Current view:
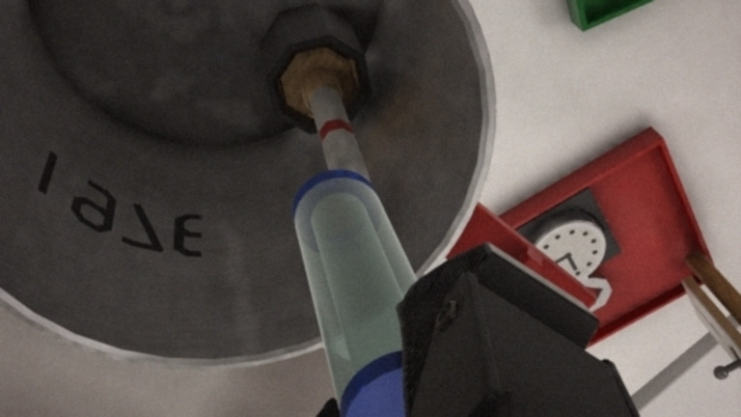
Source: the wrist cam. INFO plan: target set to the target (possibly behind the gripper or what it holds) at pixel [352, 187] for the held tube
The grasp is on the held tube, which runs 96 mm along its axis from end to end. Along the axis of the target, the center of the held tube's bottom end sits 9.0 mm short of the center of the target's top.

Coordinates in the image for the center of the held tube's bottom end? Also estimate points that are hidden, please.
[335, 209]
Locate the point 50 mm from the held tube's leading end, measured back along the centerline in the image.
[366, 295]
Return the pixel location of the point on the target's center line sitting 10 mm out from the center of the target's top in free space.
[358, 203]
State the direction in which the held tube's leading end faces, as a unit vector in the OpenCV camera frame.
[-0.20, -0.46, 0.87]
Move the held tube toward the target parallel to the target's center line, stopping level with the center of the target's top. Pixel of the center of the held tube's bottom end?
[331, 194]
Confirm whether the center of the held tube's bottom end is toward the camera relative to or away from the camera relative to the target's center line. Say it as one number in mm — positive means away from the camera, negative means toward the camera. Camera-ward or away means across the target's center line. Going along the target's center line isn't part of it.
0.3
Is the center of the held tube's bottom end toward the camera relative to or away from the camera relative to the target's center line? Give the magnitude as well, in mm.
away, 0.3 mm
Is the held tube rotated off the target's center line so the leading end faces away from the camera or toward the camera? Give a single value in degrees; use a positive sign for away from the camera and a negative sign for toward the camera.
5
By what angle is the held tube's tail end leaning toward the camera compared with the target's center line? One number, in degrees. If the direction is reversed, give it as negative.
5
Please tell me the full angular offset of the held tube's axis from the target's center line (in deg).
6°
